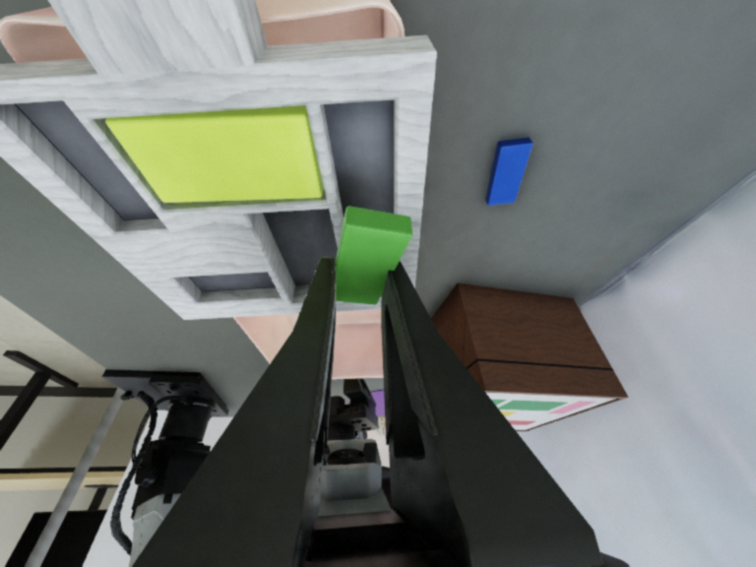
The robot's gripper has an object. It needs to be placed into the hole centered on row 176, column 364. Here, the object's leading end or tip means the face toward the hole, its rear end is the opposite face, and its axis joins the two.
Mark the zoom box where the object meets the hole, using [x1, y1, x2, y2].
[180, 0, 530, 350]
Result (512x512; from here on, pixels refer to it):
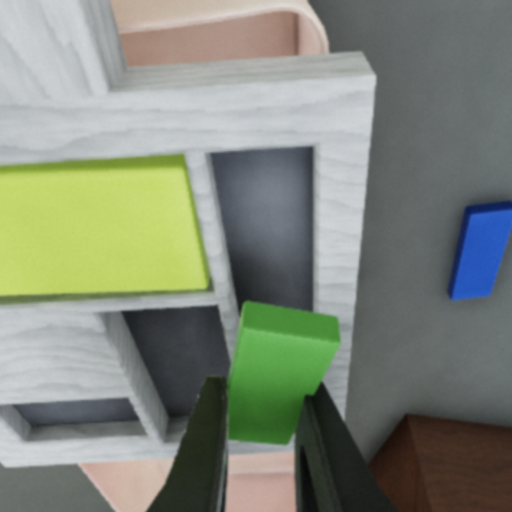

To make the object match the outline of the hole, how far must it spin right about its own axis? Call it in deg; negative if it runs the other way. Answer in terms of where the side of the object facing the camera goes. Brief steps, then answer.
Across its leading end, its midline runs from (229, 367) to (309, 378)
Matched to the hole, that would run from (229, 374) to (310, 371)
So it's rolled about 16° right
Answer: -16

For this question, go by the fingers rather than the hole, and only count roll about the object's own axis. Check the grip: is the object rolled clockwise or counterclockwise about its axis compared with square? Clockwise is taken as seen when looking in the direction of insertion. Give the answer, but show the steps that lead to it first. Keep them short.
Across its leading end, its midline runs from (229, 367) to (309, 378)
Square in the fingers, that would run from (229, 370) to (310, 375)
So it's rolled about 7° clockwise
Answer: clockwise

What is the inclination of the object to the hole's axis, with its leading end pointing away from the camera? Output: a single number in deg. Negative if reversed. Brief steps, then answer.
If it were straight, the object would be seen about 46° from end-on
It's seen about 52° from end-on
Its rear end leans 52 - 46 = 6° farther from the camera, so its leading end points closer to the camera
Answer: -6

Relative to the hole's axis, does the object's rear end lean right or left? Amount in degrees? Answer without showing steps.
left, 1°

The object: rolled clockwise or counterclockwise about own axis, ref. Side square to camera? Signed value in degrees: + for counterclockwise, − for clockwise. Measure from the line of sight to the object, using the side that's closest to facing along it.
-12

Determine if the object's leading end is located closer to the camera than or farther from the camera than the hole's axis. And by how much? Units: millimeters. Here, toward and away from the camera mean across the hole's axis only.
farther, 17.5 mm
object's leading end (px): (270, 373)
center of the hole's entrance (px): (269, 258)
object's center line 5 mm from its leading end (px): (270, 390)
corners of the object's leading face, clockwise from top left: (243, 298), (339, 314), (287, 423), (219, 415)
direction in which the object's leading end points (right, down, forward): [-0.02, -0.85, 0.53]
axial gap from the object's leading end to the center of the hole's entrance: 20.2 mm
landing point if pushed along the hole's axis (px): (269, 318)
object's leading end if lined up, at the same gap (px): (270, 313)
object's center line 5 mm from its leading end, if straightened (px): (270, 389)
